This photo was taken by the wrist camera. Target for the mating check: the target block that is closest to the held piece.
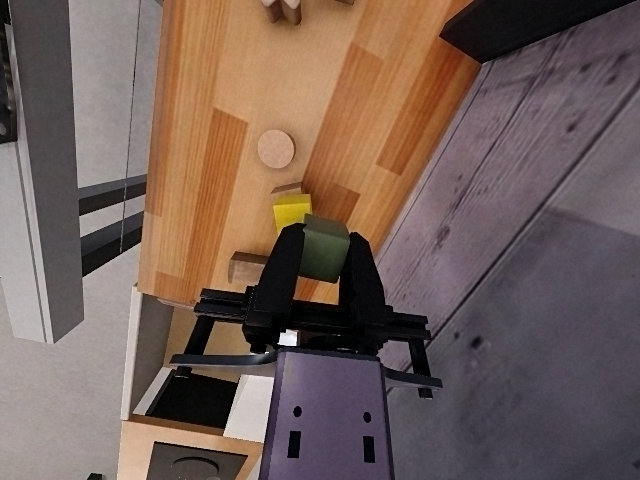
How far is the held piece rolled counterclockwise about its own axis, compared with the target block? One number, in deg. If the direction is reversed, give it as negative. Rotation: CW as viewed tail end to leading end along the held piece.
-20.4
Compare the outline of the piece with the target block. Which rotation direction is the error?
Clockwise
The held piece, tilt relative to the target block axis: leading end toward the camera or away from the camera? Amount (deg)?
0.3° away
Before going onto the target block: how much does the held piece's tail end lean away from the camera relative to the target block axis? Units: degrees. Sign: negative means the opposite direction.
-0.3
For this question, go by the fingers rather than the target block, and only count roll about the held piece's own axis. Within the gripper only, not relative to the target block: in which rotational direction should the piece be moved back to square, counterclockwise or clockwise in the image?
Counterclockwise
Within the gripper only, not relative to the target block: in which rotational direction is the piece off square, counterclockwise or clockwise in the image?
Clockwise
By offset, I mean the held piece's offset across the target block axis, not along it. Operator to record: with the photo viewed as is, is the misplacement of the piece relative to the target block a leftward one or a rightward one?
Rightward
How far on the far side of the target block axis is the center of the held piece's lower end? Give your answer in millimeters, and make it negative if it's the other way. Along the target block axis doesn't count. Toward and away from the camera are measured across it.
-2
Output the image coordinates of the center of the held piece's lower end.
[319, 237]
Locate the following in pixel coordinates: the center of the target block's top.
[293, 222]
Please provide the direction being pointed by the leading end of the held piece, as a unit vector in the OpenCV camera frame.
[-0.03, -0.42, 0.91]
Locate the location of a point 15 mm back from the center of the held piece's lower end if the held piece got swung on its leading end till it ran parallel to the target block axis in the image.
[320, 248]
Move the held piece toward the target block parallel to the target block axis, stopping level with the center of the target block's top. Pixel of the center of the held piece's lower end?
[318, 221]
